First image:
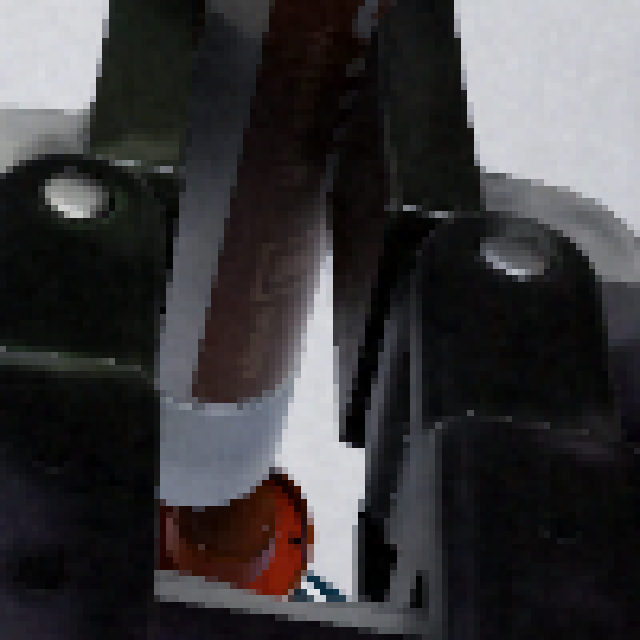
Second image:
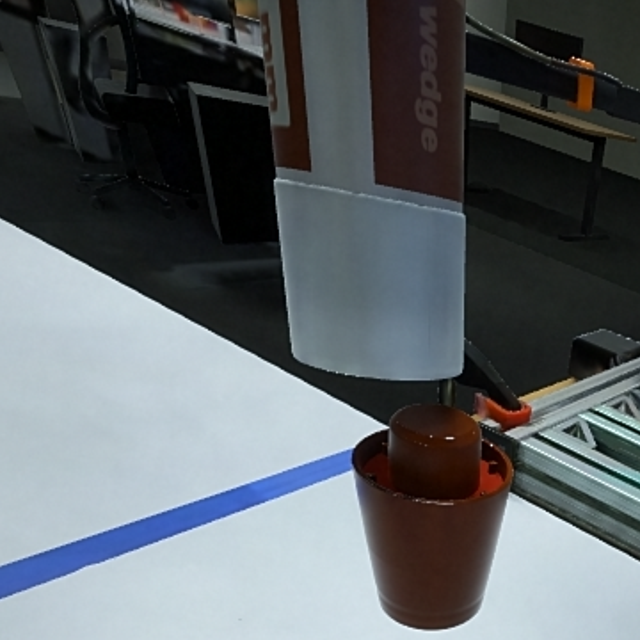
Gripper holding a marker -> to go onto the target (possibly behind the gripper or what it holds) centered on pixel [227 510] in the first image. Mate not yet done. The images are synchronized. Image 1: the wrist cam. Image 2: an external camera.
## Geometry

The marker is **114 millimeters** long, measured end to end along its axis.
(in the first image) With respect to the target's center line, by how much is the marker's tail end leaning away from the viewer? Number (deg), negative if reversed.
11.3
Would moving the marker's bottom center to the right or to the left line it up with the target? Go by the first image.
Right
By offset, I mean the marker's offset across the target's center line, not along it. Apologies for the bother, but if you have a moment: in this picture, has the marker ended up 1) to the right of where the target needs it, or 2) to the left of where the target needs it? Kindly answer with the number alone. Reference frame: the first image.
2
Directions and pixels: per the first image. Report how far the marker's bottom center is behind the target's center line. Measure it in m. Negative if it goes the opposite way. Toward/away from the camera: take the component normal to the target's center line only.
0.006
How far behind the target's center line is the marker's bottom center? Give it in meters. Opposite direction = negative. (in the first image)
0.006
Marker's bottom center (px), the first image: [189, 429]
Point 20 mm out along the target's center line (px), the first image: [247, 430]
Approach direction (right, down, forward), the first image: [-0.03, 0.58, 0.82]
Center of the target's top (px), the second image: [436, 419]
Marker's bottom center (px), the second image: [381, 363]
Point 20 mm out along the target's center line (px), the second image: [441, 230]
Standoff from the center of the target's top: 0.004 m
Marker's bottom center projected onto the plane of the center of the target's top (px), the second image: [382, 395]
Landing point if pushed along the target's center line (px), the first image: [186, 445]
